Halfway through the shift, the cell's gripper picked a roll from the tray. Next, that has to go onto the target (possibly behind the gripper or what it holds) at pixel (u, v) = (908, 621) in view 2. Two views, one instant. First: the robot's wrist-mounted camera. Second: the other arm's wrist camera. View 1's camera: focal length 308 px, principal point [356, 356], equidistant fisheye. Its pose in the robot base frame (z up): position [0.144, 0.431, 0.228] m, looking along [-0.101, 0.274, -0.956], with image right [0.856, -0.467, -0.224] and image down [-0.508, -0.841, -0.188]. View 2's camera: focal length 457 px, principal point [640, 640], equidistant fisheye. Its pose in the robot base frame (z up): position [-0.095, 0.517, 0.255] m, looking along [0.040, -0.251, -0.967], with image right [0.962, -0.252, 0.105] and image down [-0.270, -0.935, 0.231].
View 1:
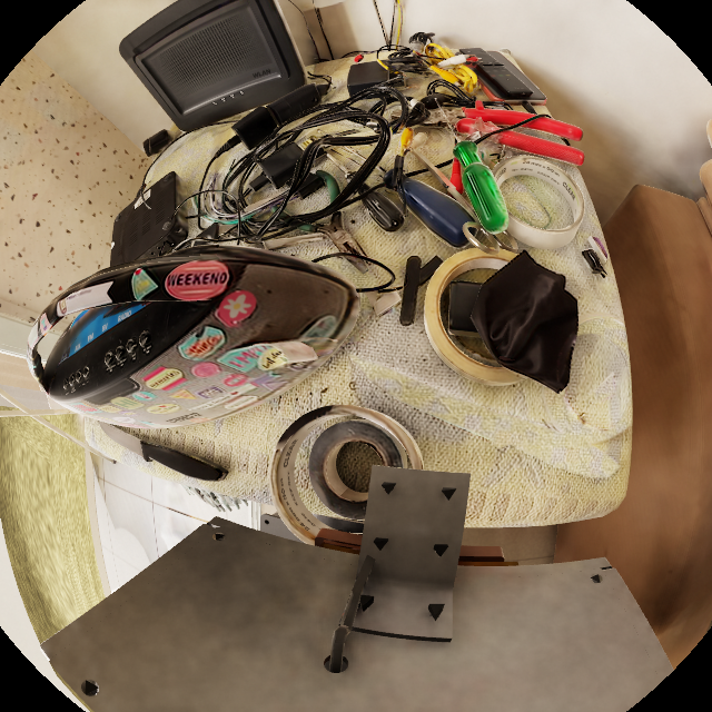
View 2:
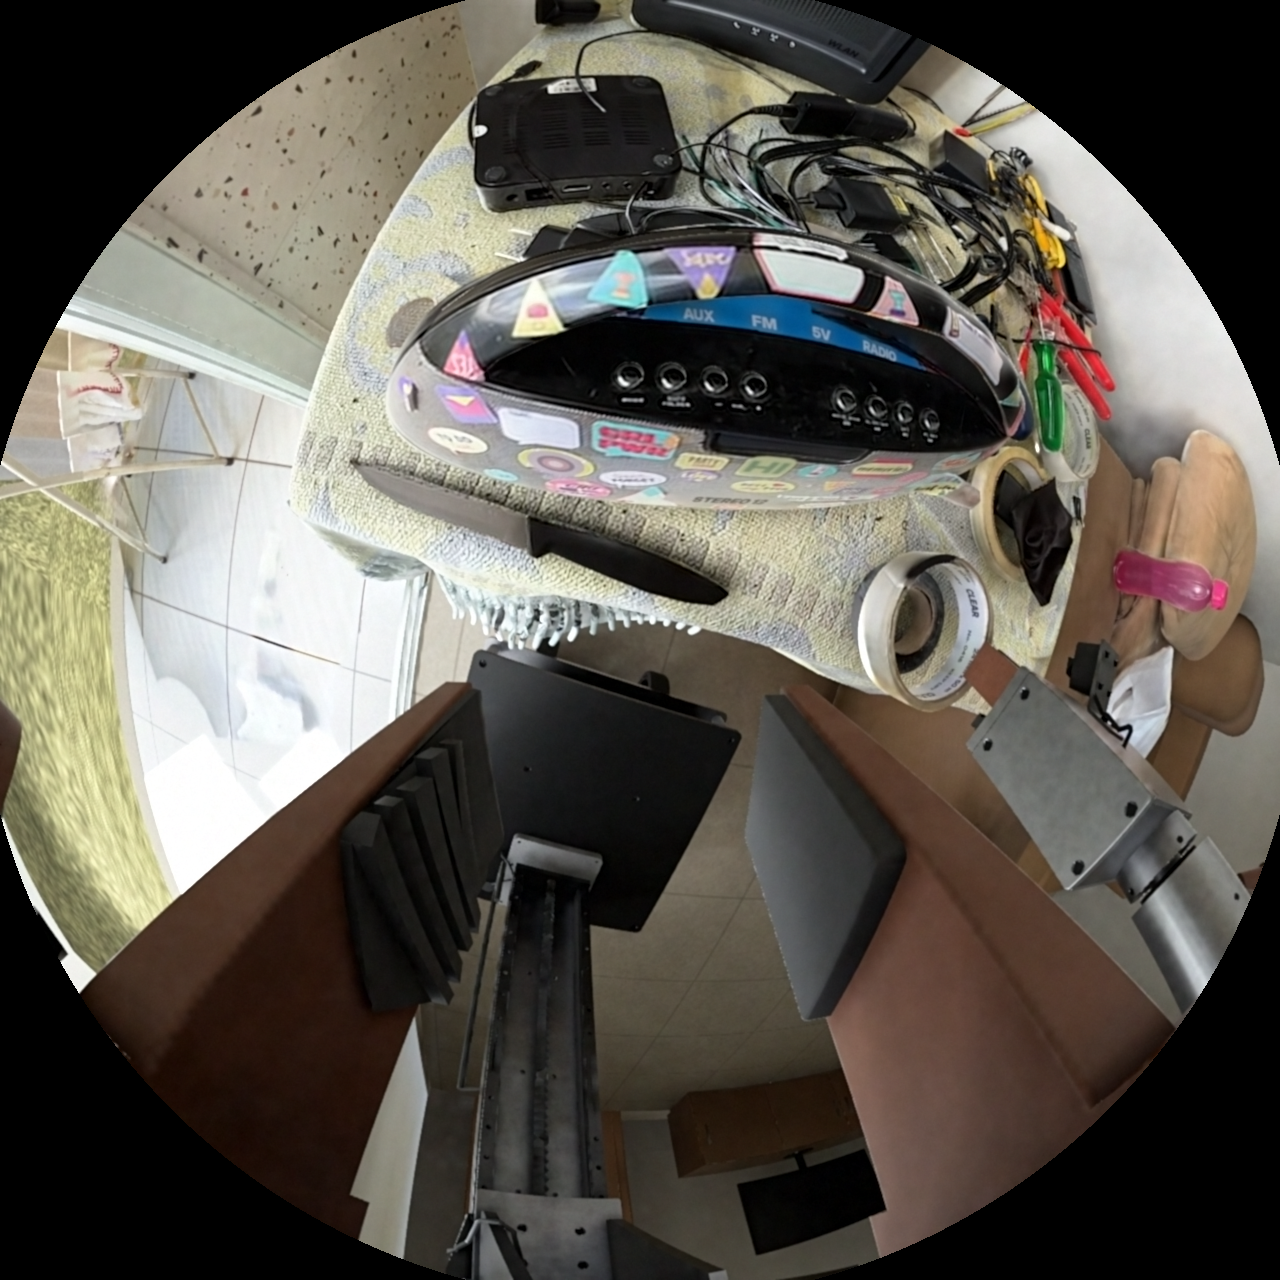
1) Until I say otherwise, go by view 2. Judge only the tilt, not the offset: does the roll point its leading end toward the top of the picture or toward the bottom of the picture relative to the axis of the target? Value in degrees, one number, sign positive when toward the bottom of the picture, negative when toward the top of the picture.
3
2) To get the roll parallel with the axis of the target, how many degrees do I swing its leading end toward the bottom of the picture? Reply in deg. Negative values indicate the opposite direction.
-3
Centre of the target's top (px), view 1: [354, 471]
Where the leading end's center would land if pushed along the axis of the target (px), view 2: [908, 622]
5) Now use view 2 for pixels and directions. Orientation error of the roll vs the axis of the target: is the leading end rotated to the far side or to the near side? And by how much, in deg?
Near side, 1 deg
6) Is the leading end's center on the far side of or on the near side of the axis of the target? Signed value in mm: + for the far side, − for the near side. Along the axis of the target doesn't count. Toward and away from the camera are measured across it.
0.5
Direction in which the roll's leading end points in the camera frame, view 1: [0.21, 0.24, 0.95]
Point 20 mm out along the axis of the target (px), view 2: [928, 627]
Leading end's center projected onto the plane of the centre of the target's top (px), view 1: [355, 472]
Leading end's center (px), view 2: [916, 625]
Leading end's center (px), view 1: [352, 474]
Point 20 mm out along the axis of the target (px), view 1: [347, 476]
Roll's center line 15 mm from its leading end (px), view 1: [347, 477]
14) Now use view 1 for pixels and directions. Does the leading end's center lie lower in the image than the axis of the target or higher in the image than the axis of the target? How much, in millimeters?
Lower, 0.8 mm
